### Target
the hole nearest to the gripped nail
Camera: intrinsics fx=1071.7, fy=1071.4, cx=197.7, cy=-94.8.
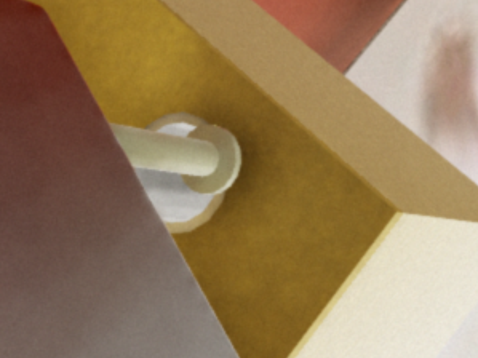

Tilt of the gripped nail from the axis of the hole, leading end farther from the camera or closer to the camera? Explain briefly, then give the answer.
If it were straight, the gripped nail would be seen about 28° from end-on
It's seen about 31° from end-on
Its rear end leans 31 - 28 = 3° farther from the camera, so its leading end points closer to the camera
Answer: closer

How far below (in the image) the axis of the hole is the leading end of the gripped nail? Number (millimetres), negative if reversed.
-1.6

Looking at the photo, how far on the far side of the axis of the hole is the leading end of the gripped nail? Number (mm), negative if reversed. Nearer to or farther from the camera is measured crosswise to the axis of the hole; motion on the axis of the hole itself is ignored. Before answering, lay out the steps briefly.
Leading end at (211, 159), hole at (176, 171)
Gap along the axis ≈ 6.2 mm
Pushed straight in, it lands at (242, 165)
Its miss has a component of 64.1 px closer to the camera
Scale that way ≈ 9.36 px/mm
Offset = 64.1 / 9.36 = 6.8 mm
Answer: -6.8

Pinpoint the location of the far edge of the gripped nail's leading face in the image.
(183, 155)

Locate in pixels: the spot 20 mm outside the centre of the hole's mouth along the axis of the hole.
(54, 153)

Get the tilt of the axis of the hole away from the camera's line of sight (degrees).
30 degrees

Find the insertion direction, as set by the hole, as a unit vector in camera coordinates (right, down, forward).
[0.47, 0.28, 0.83]

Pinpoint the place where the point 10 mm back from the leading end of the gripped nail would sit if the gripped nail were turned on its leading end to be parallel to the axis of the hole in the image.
(154, 149)
